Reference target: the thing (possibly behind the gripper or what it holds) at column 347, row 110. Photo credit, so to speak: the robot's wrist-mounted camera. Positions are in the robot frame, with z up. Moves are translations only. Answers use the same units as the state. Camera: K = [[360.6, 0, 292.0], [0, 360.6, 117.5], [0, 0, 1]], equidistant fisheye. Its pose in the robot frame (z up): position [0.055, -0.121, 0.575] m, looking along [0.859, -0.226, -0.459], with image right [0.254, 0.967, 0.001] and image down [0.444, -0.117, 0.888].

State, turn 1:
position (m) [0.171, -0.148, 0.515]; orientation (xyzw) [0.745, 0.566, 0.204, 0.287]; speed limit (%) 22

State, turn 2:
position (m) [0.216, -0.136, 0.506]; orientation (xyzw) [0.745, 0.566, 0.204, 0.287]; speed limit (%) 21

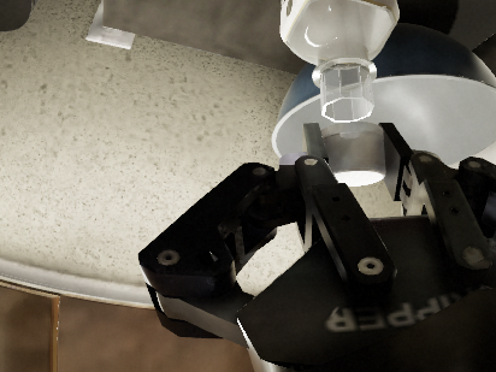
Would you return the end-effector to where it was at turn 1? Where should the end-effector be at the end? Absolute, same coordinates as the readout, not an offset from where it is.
[0.171, -0.148, 0.515]
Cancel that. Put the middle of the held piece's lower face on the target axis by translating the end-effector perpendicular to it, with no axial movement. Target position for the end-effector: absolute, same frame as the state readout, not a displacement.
[0.216, -0.136, 0.506]
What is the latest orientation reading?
[0.745, 0.566, 0.204, 0.287]
